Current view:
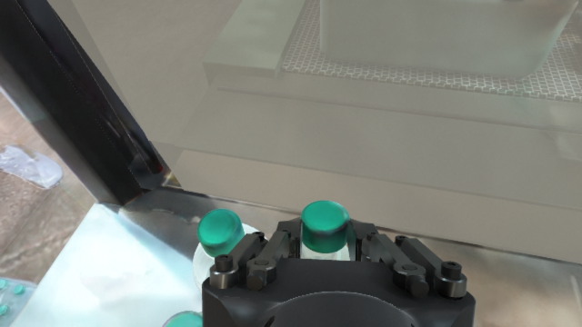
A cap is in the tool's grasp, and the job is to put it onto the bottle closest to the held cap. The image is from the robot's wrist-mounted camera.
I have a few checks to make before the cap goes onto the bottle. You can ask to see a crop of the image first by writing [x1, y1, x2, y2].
[290, 180, 390, 280]
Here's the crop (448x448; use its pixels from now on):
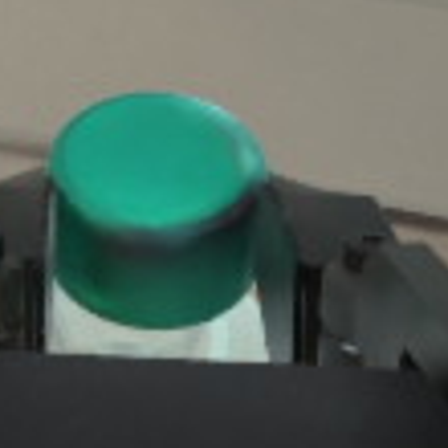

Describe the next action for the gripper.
Swing the cap's rear end 15 degrees toward the camera, pivoting on its leading end. Move the cap 4 mm left and 2 mm toward the camera. Then guide it straight on.

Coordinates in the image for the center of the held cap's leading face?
(151, 248)

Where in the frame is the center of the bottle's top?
(123, 280)

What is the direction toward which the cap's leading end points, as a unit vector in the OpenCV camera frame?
[0.01, 0.81, 0.58]

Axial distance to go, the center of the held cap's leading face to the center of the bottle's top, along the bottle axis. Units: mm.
6 mm

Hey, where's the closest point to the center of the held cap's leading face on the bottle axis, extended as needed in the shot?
(123, 260)

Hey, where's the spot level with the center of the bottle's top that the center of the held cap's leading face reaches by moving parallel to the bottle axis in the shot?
(151, 268)
